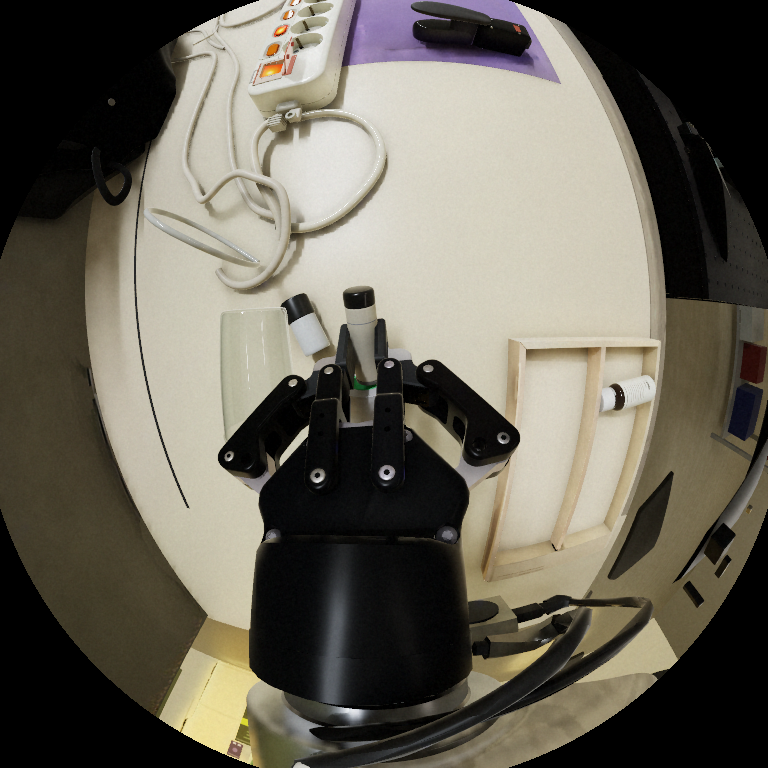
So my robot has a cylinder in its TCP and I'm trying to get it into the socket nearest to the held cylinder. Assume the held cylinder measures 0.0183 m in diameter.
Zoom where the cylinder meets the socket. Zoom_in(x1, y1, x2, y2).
zoom_in(290, 270, 450, 430)
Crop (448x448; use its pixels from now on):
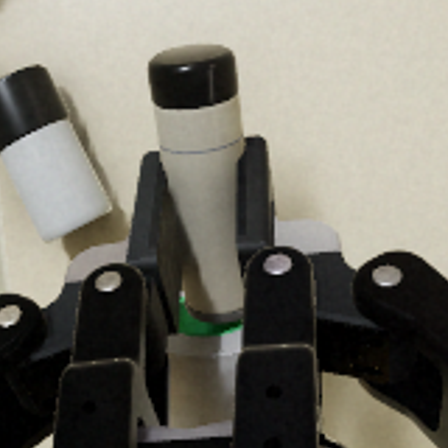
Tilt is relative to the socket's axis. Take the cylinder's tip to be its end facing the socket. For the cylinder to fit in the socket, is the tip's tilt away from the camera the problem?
Yes
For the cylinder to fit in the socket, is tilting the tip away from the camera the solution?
No
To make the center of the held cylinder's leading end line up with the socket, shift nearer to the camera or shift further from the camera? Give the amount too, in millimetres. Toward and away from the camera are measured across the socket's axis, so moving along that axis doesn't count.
further, 5 mm
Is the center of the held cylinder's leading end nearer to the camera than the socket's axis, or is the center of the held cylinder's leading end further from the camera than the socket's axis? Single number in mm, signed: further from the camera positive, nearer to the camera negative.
-5
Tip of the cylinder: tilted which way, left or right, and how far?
3.0° to the left
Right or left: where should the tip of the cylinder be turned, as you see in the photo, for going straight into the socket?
right
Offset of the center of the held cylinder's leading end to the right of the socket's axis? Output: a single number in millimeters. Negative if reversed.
2
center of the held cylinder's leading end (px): (223, 302)
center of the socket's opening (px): (216, 308)
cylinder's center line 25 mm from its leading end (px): (210, 207)
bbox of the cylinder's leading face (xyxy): [185, 282, 262, 324]
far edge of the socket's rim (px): (212, 287)
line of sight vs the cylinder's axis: 57.4 degrees
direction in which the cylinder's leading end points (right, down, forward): [0.09, 0.82, 0.56]
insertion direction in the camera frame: [0.15, 0.84, 0.53]
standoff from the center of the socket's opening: 4 mm
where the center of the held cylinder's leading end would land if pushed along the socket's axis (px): (226, 317)
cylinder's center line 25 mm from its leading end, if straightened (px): (204, 207)
